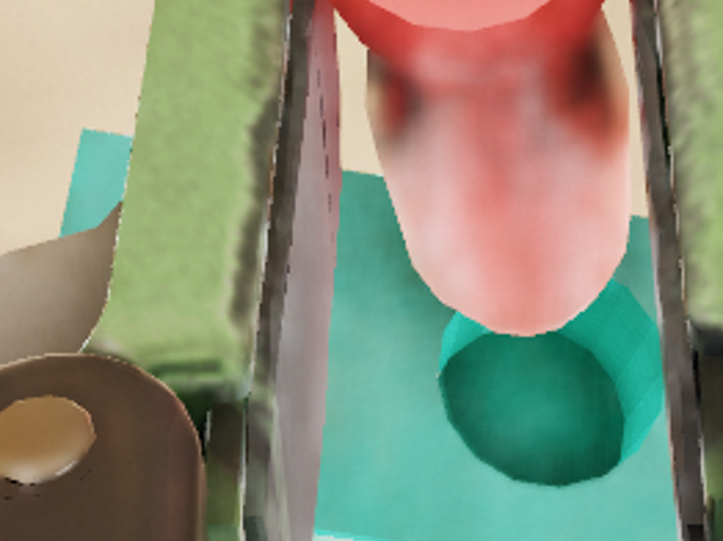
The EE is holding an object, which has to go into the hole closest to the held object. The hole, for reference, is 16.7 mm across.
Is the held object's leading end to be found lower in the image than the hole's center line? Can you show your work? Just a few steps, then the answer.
Leading end at (523, 257), hole at (552, 371)
Gap along the axis ≈ 2.3 mm
Pushed straight in, it lands at (521, 264)
Its miss has a component of 106.1 px toward the top of the picture
Scale that way ≈ 13.26 px/mm
Offset = 106.1 / 13.26 = 8.0 mm
Answer: No
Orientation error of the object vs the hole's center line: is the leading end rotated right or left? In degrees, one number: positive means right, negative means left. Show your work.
Leading end at (523, 257)
30 mm back along its center line: (499, 119)
If it were straight, that would be at (563, 146)
The difference has a component of 63.6 px left
At about 16.09 px/mm, that's 63.6 / 16.09 = 4.0 mm
Its tail end leans asin(4.0 / 30) = 8° that way, so its leading end points right
Answer: 8
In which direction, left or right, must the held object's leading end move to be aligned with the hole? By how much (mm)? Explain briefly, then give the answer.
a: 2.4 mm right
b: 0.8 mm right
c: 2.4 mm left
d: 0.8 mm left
Leading end at (523, 257), hole at (552, 371)
Gap along the axis ≈ 2.3 mm
Pushed straight in, it lands at (521, 264)
Its miss has a component of 31.8 px left
Scale that way ≈ 13.4 px/mm
Offset = 31.8 / 13.4 = 2.4 mm
Answer: a
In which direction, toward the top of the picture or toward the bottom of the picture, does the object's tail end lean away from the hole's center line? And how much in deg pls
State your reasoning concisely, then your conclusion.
Leading end at (523, 257)
30 mm back along its center line: (499, 119)
If it were straight, that would be at (563, 146)
The difference has a component of 25.8 px toward the top of the picture
At about 15.51 px/mm, that's 25.8 / 15.51 = 1.7 mm
Its tail end leans asin(1.7 / 30) = 3° that way, so its leading end points toward the bottom of the picture
Answer: 3° up
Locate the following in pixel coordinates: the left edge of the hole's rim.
(436, 369)
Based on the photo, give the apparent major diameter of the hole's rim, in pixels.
231
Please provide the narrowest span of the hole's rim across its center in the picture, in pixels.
222
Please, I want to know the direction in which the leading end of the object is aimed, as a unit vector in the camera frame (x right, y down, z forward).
[0.03, 0.37, 0.93]
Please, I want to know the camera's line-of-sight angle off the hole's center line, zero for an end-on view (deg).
12
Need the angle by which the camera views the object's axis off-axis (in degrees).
17
